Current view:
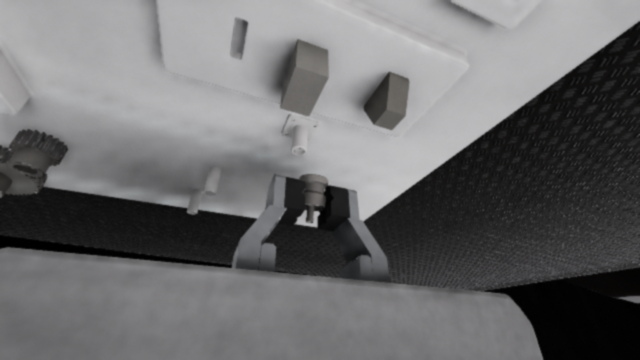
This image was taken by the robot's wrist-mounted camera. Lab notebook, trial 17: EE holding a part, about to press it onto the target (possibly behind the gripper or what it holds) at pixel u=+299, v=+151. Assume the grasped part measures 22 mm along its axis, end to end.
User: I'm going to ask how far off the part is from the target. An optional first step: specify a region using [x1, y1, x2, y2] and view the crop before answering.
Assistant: [250, 140, 360, 250]
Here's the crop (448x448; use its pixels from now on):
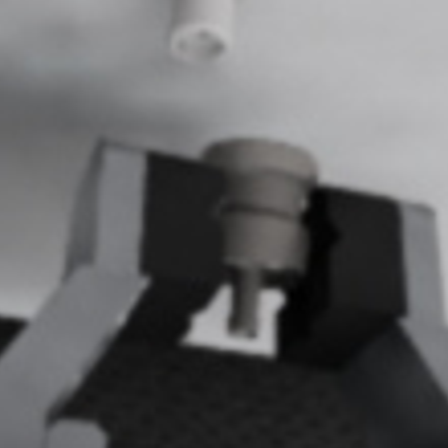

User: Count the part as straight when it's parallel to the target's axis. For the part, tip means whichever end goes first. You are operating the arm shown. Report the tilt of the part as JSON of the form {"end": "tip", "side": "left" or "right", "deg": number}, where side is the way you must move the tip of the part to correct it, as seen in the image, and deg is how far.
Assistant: {"end": "tip", "side": "left", "deg": 4}

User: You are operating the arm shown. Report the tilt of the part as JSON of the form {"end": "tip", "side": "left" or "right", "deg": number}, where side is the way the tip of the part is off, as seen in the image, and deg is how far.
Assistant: {"end": "tip", "side": "right", "deg": 4}

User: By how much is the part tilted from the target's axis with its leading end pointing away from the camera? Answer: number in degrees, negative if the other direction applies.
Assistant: -12

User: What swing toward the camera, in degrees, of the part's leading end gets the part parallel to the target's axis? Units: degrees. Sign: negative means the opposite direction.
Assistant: -12
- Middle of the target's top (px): (199,45)
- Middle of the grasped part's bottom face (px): (260,158)
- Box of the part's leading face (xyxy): [200, 137, 319, 178]
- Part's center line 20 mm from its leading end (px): (243,318)
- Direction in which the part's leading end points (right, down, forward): [0.09, -0.94, 0.33]
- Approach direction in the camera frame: [0.00, -0.86, 0.51]
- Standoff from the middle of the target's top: 17.1 mm
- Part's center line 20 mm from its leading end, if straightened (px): (257,308)
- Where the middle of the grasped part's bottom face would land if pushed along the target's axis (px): (262,47)
